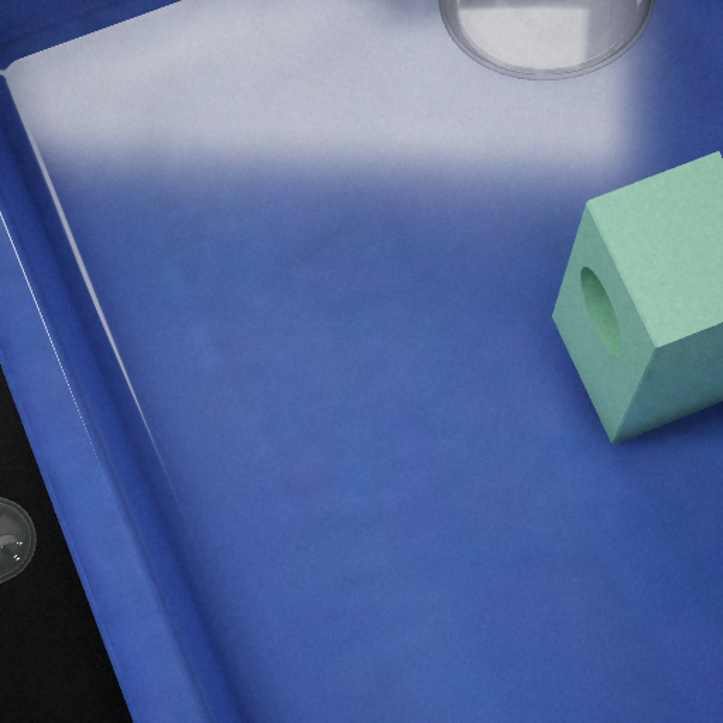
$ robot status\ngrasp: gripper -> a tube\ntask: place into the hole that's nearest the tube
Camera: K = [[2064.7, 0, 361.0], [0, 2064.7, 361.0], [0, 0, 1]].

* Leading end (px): [30, 522]
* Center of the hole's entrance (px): [601, 311]
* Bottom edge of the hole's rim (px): [618, 355]
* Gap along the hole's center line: 139.4 mm
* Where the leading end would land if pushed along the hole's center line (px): [610, 298]
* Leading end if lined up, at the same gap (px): [35, 530]
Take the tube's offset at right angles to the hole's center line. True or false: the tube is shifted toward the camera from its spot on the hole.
True
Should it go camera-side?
No.
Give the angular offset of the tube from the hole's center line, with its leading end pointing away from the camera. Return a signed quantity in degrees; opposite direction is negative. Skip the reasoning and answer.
-16
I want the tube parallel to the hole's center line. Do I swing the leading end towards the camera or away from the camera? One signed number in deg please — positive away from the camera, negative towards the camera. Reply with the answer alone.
16
